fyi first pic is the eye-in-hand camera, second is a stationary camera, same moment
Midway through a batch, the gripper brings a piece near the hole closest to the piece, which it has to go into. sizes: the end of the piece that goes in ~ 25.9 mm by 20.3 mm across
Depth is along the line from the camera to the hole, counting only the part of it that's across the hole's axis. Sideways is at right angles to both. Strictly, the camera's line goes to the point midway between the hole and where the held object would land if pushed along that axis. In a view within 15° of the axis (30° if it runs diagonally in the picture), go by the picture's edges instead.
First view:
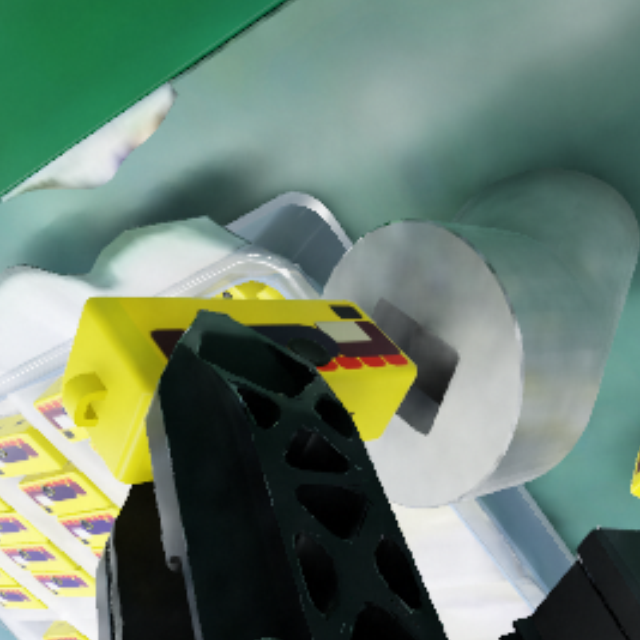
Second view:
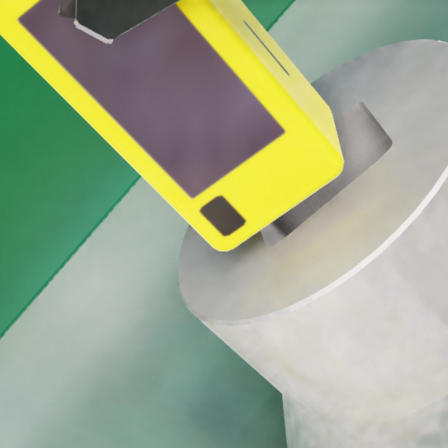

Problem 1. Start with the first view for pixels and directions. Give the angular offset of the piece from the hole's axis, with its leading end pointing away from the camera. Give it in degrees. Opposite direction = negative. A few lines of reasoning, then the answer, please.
Leading end at [368, 368]
50 mm back along its center line: [160, 385]
If it were straight, that would be at [156, 386]
The difference has a component of 3.7 px nearer to the camera
At about 2.91 px/mm, that's 3.7 / 2.91 = 1.3 mm
Its tail end leans asin(1.3 / 50) = 1° that way, so its leading end points further from the camera
Answer: 1

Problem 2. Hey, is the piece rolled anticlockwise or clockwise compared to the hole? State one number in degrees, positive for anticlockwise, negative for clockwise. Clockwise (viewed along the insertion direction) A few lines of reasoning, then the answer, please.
Across its leading end, its midline runs from [350, 403] to [387, 332]
Matched to the hole, that would run from [354, 407] to [383, 329]
So it's rolled about 9° clockwise
Answer: -9

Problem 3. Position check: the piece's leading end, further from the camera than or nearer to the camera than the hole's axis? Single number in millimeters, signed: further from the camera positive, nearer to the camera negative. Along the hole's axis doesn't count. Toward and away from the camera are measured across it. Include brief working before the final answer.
The first view: leading end at [368, 368], hole at [402, 366]
The second view: leading end at [281, 185], hole at [316, 172]
Let g be the gap along the axis, d the offset away from the first view's camera, and s the offset downward in the first view
s ≈ 0.0 mm
In the first view it looks 7.5 mm out along the axis: 0.7 g + 0.72 d = 7.5
In the second view it looks 2.3 mm out along the axis: 0.89 g - 0.21 d - 0.4 s = 2.3
Solving: g = 4.1 mm, d = 6.4 mm
Answer: 6.4

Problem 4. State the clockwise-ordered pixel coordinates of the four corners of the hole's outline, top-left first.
[379, 295], [461, 354], [426, 440], [351, 377]

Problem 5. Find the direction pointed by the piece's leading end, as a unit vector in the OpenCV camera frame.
[0.65, -0.08, 0.76]

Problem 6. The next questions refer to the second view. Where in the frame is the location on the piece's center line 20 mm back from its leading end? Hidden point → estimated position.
[203, 99]

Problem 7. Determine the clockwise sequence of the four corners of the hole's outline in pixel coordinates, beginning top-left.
[245, 196], [360, 99], [395, 145], [268, 251]

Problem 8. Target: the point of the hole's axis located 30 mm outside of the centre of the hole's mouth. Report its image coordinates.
[199, 44]

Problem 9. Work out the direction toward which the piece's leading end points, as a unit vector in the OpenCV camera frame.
[0.58, 0.63, 0.52]

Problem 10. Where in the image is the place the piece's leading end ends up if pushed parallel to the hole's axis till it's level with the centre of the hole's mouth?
[296, 201]

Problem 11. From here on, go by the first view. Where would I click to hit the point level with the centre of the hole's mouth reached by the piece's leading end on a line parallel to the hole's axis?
[382, 367]

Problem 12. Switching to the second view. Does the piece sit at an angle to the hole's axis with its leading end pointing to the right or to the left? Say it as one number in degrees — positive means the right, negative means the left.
-1
